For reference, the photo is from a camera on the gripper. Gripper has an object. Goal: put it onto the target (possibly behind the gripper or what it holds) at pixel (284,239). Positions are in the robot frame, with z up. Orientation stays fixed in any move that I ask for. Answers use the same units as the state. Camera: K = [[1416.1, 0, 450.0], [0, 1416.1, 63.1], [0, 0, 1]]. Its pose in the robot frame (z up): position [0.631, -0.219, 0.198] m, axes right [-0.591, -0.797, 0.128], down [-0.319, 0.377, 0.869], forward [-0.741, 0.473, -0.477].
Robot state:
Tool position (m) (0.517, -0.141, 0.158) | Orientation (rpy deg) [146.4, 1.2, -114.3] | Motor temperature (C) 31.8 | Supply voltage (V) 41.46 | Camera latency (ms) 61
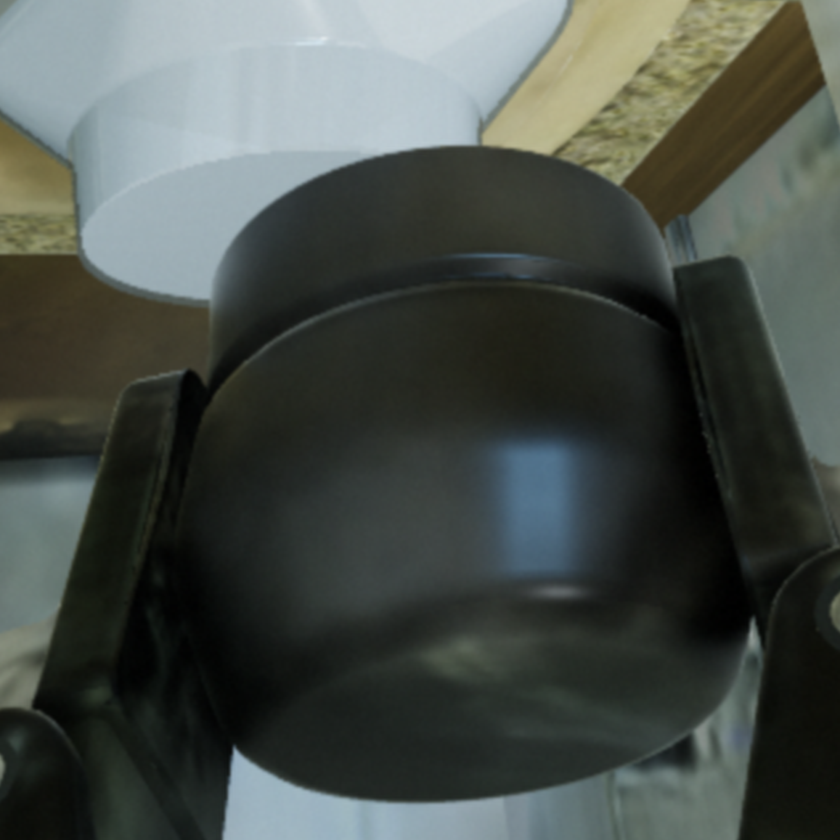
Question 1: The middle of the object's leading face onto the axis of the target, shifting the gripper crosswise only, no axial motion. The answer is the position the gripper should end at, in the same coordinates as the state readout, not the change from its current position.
(0.528, -0.130, 0.158)
